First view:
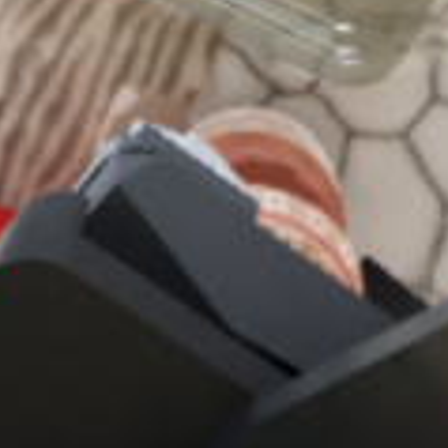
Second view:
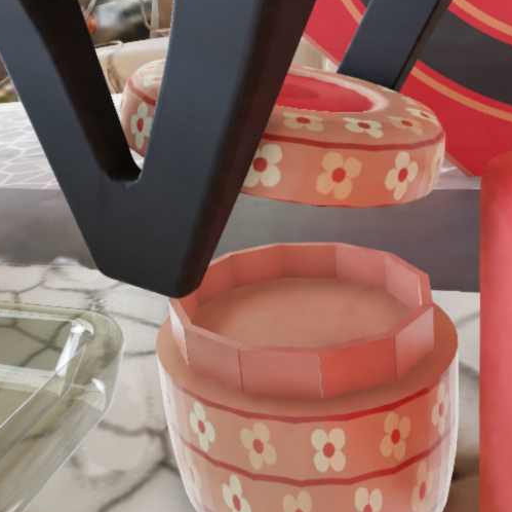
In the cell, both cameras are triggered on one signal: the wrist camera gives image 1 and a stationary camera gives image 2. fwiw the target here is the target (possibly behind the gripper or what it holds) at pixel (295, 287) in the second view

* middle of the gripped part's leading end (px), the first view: (247, 280)
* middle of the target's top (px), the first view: (246, 240)
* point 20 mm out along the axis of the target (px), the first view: (244, 281)
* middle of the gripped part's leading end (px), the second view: (272, 144)
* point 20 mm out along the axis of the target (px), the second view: (285, 161)
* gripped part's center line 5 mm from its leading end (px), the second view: (279, 110)
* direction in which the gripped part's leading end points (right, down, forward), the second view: [-0.12, 0.92, 0.37]
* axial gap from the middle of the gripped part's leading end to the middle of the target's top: 23 mm
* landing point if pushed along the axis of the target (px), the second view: (284, 286)
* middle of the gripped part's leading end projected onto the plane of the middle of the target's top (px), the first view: (249, 233)
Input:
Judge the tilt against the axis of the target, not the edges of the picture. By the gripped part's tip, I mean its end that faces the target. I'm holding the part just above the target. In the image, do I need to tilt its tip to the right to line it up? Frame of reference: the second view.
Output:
Yes
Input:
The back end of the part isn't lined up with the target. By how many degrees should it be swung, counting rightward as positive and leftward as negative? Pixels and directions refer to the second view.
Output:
-15°
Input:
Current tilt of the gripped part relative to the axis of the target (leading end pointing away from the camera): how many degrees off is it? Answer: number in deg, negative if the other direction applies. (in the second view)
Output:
+4
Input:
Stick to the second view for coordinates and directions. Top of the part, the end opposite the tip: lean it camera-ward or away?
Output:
Away
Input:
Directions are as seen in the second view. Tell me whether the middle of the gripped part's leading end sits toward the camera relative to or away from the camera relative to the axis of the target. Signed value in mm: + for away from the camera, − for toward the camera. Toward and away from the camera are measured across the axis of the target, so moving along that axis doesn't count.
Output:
0
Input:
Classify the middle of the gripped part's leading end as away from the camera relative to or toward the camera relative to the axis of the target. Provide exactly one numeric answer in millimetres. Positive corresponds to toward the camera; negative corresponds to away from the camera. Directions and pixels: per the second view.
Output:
0
